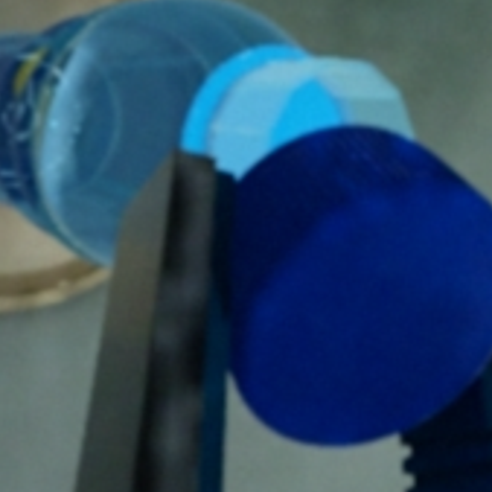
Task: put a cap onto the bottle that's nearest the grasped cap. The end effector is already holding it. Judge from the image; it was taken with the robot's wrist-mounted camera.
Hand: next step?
Swing the cap's rear end 22° up in the image and 11° farther from the camera, pivoting on its leading end. Shift the cap 13.8 mm up in the image and 8.0 mm farther from the camera. Then slide it straight on.

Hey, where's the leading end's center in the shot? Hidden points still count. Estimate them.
(330, 244)

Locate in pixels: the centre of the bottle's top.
(343, 160)

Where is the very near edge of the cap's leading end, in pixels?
(210, 215)

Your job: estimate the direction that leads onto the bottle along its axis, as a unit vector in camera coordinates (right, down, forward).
[-0.63, -0.05, 0.77]

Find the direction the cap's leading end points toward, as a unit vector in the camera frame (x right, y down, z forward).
[-0.37, -0.37, 0.85]

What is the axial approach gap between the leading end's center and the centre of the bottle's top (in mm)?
9.8 mm

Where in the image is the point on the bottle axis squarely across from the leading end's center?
(383, 165)

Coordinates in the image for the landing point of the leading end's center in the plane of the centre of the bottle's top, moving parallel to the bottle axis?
(292, 233)

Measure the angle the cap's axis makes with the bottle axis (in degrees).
25°
